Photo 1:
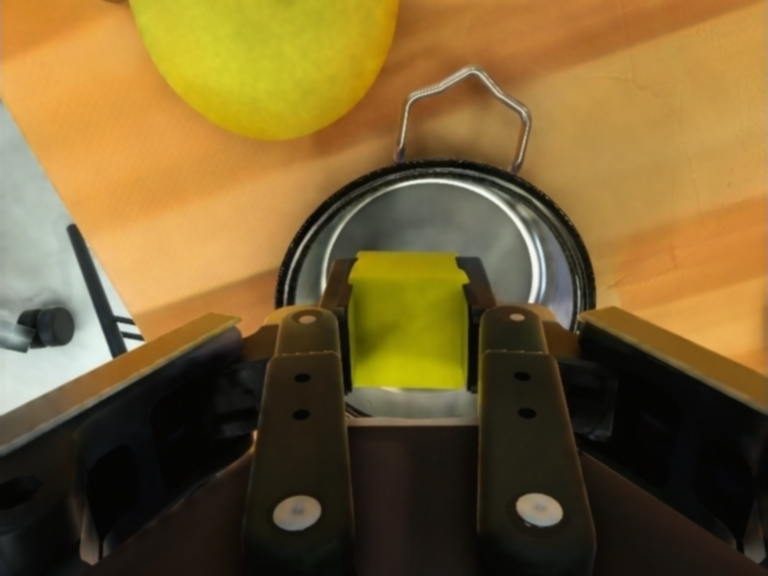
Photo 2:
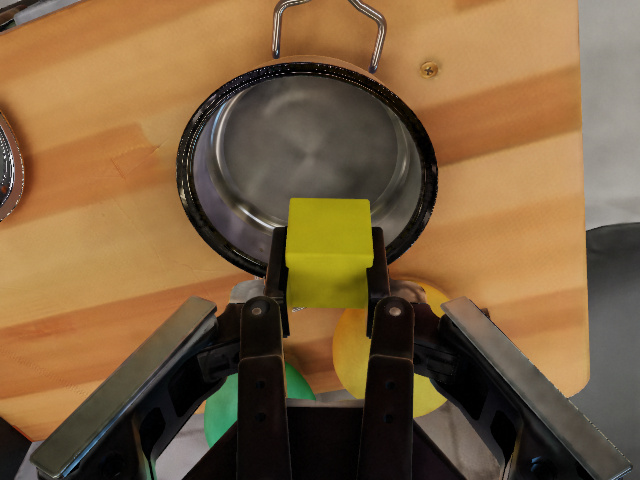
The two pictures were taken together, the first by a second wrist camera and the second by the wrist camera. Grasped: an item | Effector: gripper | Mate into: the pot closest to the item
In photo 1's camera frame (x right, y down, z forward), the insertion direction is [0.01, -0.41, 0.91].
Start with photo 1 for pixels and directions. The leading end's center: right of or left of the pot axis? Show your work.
Leading end at (406, 299), pot at (434, 319)
Gap along the axis ≈ 7.1 mm
Pushed straight in, it lands at (406, 289)
Its miss has a component of 25.0 px left
Scale that way ≈ 3.23 px/mm
Offset = 25.0 / 3.23 = 7.7 mm
So: Left

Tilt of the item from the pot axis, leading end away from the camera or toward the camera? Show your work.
Leading end at (406, 299)
20 mm back along its center line: (407, 322)
If it were straight, that would be at (408, 331)
The difference has a component of 8.8 px toward the camera
At about 3.38 px/mm, that's 8.8 / 3.38 = 2.6 mm
Its back end leans asin(2.6 / 20) = 7° that way, so its leading end points away from the camera
So: Away

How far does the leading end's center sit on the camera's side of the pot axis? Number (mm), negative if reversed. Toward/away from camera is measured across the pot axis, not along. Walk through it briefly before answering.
Photo 1: leading end at (406, 299), pot at (434, 319)
Photo 2: leading end at (328, 225), pot at (306, 192)
Let g be the gap along the axis, d the offset away from photo 1's camera, and s the offset to the right in photo 1
s ≈ -7.7 mm
In photo 1 it looks -7.2 mm out along the axis: 0.46 g + 0.89 d + 0.04 s = -7.2
In photo 2 it looks 11.7 mm out along the axis: 0.55 g - 0.81 d + 0.19 s = 11.7
Solving: g = 7.1 mm, d = -11.4 mm
So: 11.4

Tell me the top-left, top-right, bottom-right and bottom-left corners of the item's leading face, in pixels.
(357, 250), (458, 252), (453, 346), (357, 344)

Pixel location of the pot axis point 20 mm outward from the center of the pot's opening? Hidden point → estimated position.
(439, 352)

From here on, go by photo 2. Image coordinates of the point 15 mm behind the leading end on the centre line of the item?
(328, 254)

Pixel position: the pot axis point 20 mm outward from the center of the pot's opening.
(302, 223)

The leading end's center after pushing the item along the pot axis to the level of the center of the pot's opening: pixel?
(329, 214)

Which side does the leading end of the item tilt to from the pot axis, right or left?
Left

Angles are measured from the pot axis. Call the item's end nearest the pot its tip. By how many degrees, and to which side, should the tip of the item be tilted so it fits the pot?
2° to the right
